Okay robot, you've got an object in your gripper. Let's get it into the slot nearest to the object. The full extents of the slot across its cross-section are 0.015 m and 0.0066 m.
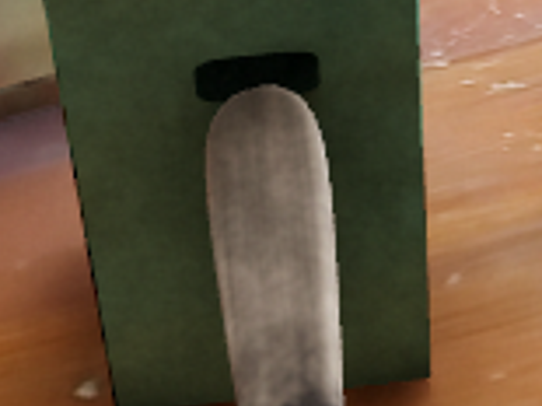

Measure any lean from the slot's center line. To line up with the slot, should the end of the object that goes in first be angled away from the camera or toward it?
away
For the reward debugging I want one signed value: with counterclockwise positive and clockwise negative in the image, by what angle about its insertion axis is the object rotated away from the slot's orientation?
10°
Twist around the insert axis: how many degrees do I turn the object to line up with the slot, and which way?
10°, clockwise
